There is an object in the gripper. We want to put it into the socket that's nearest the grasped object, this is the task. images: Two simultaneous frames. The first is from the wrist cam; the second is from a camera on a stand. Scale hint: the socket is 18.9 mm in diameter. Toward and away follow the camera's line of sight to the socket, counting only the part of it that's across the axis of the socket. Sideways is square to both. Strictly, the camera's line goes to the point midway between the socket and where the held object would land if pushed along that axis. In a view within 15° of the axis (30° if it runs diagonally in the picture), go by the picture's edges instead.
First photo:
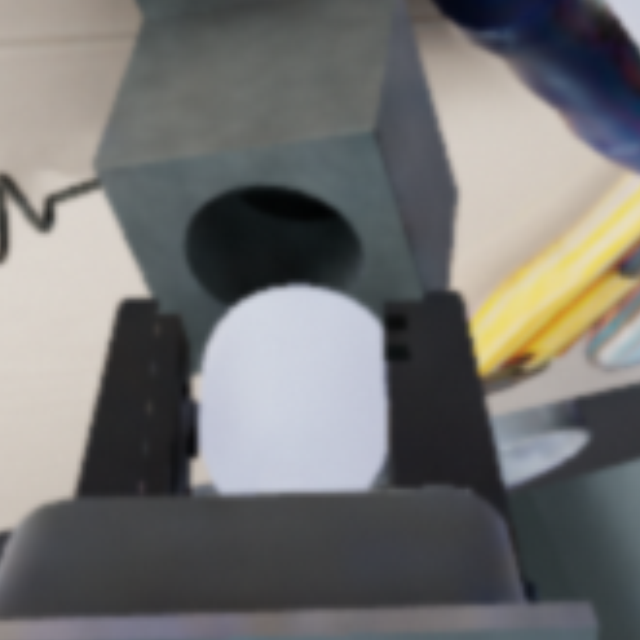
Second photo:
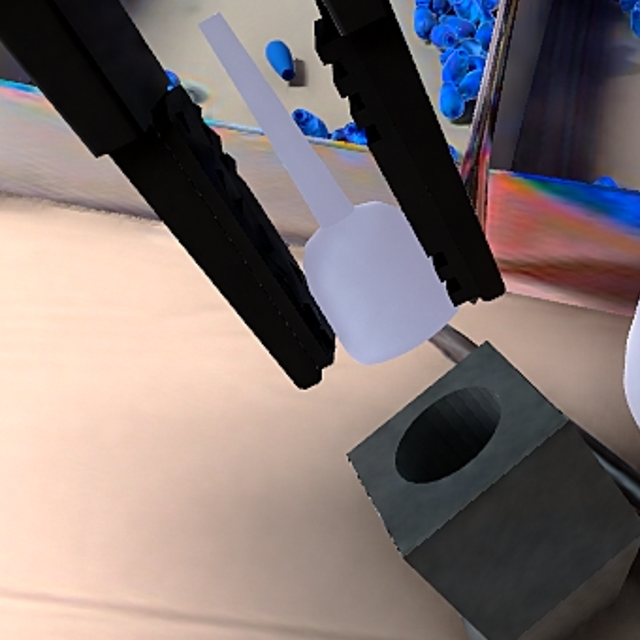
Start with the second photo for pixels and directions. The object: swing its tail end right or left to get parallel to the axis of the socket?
Left

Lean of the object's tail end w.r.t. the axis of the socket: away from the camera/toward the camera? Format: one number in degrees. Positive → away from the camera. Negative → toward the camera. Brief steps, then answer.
If it were straight, the object would be seen about 63° from end-on
It's seen about 71° from end-on
Its tail end leans 71 - 63 = 8° away from the camera, so its leading end points toward the camera
Final answer: 8

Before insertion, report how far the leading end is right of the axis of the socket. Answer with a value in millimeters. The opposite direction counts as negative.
5.6
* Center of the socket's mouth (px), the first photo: [274, 256]
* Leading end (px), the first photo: [301, 362]
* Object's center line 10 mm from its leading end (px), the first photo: [294, 428]
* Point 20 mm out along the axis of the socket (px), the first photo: [244, 395]
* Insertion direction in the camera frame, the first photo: [0.09, -0.66, 0.75]
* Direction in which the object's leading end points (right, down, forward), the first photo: [0.01, -0.55, 0.84]
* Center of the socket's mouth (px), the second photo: [447, 433]
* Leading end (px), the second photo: [407, 326]
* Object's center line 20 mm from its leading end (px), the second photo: [328, 202]
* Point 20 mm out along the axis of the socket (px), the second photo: [368, 341]
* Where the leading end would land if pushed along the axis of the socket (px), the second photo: [473, 406]
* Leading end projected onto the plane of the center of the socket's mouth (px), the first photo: [323, 241]

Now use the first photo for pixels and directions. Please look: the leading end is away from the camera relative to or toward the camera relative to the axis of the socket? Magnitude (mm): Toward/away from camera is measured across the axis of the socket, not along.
3.3 mm toward

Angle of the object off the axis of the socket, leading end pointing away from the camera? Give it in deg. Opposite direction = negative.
9

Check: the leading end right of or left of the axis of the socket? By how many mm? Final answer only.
4.7 mm right

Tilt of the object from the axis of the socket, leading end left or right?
Left
